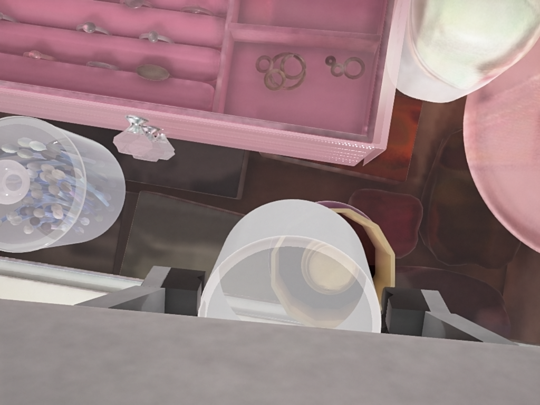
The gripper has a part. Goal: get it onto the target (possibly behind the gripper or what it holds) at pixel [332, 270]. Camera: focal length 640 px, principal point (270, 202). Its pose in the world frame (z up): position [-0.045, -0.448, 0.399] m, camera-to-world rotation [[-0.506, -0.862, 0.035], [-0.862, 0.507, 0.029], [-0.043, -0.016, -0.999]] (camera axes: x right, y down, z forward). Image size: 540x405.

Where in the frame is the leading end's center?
(292, 271)
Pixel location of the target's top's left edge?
(268, 270)
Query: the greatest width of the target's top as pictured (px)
128 px
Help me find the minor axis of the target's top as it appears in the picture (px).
124 px
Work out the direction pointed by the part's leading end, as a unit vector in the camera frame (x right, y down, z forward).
[0.04, -0.21, 0.98]
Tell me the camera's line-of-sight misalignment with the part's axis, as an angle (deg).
18°
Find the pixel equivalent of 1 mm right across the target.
3.0
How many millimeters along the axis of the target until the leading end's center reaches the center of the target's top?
Can't tell exactly from nearly end-on: probably 0 to 18 mm. A side view would help.
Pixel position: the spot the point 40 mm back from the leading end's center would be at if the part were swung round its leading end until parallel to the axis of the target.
(291, 285)
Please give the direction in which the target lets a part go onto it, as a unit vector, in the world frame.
[0.00, 0.00, -1.00]
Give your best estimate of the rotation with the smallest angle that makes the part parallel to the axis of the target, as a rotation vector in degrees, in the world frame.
[7, 11, 0]
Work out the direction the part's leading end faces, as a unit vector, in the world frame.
[0.19, -0.12, -0.97]
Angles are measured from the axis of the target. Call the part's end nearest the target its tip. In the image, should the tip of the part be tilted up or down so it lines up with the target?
down
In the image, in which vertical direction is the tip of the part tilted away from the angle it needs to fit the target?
Up
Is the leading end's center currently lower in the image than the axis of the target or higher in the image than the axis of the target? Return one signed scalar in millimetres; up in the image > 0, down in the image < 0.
0
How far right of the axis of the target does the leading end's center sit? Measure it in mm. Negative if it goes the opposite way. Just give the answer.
-14
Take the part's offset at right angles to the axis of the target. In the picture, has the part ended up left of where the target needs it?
Yes
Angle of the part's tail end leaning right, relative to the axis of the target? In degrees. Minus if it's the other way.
0
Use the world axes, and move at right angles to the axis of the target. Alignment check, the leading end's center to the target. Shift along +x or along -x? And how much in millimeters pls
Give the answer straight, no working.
-x, 7 mm
